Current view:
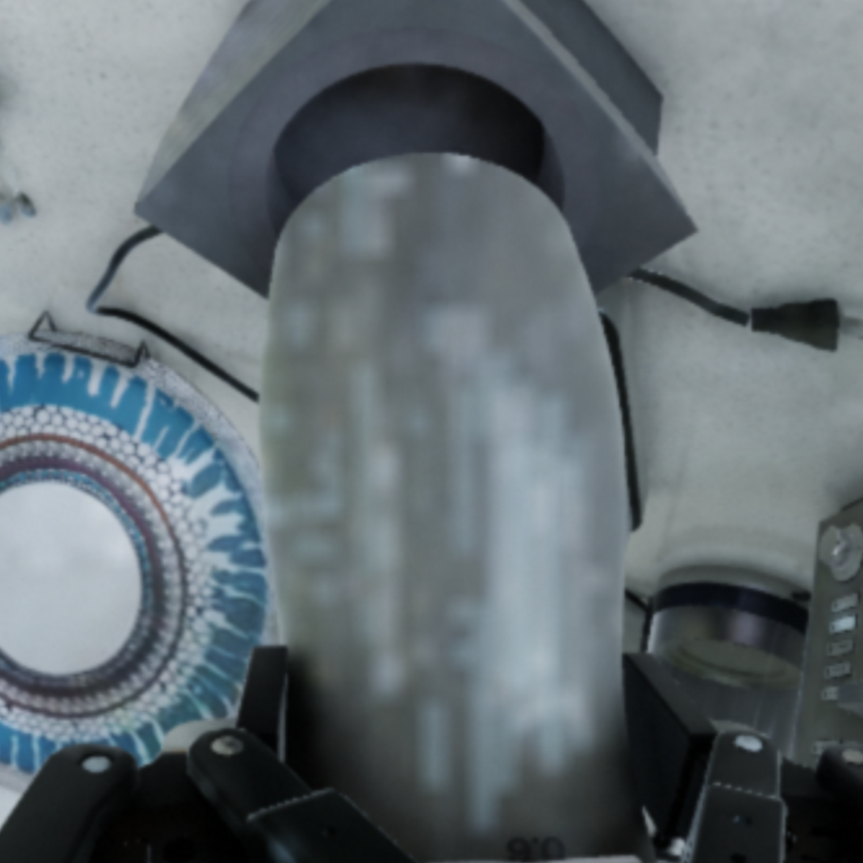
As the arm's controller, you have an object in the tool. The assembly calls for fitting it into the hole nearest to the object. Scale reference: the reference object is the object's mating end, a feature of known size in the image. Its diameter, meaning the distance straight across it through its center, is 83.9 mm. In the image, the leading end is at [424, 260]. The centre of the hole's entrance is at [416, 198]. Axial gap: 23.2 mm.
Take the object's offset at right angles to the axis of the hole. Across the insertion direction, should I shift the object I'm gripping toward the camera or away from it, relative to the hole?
I should shift it toward the camera.
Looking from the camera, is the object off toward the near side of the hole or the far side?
Far side
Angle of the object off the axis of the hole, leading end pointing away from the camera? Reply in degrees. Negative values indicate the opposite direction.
-11
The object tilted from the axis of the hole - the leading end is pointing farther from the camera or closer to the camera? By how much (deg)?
Closer, 11°
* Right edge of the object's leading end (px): [567, 253]
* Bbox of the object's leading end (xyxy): [279, 149, 567, 347]
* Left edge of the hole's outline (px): [268, 215]
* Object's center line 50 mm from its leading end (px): [438, 412]
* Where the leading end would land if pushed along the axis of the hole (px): [419, 216]
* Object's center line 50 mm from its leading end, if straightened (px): [437, 386]
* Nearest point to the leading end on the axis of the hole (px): [421, 242]
